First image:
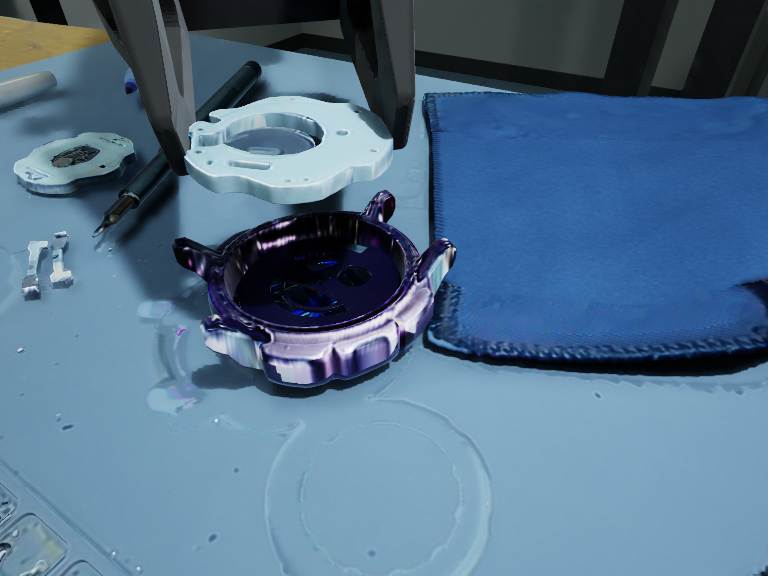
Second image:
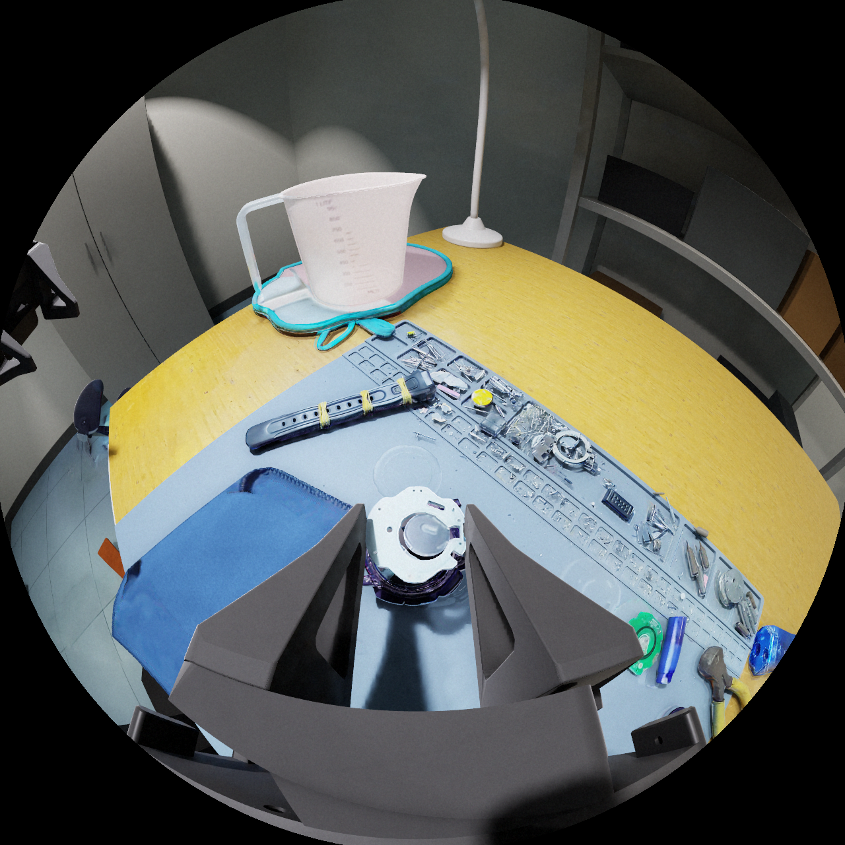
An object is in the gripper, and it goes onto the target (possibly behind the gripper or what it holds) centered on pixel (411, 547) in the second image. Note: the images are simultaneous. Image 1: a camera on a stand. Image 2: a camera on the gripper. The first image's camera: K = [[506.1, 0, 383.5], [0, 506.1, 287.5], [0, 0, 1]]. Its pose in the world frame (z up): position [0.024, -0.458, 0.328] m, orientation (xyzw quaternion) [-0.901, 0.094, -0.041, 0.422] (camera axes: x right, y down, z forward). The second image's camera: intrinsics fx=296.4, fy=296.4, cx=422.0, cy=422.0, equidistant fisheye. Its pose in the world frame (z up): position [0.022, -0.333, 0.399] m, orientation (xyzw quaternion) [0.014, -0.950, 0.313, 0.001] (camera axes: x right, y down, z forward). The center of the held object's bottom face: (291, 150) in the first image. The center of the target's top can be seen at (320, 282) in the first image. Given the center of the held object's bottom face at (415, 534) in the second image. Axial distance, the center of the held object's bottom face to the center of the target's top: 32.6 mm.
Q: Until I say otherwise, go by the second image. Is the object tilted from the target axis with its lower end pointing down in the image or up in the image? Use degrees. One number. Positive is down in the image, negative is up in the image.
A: 2
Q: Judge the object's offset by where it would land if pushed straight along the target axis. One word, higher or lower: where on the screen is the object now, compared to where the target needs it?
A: lower
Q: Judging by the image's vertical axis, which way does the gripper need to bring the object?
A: Up
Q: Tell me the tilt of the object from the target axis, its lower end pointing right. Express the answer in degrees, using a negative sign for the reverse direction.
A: 1
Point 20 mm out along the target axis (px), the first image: (312, 208)
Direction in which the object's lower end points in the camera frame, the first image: [-0.03, 0.75, 0.66]
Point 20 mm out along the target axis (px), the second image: (409, 538)
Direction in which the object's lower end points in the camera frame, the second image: [0.02, 0.62, 0.78]
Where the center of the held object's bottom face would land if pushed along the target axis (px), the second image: (416, 550)
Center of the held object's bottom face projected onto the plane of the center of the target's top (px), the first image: (308, 280)
